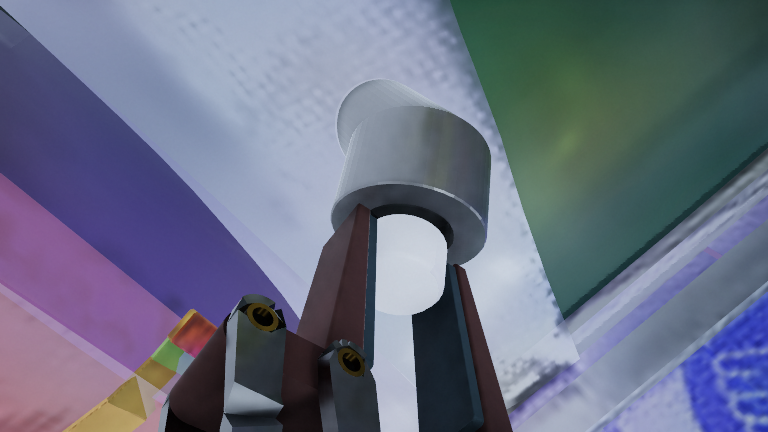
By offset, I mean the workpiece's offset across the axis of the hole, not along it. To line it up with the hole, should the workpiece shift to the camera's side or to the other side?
the camera's side

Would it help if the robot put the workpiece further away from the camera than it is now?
No

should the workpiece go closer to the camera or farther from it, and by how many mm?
closer to the camera, 3.0 mm

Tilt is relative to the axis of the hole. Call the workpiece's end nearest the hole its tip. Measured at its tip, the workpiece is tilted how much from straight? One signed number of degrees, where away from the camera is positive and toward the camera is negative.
+15°

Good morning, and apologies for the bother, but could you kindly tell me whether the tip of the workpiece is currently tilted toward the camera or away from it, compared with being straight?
Away

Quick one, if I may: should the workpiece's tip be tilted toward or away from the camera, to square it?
Toward
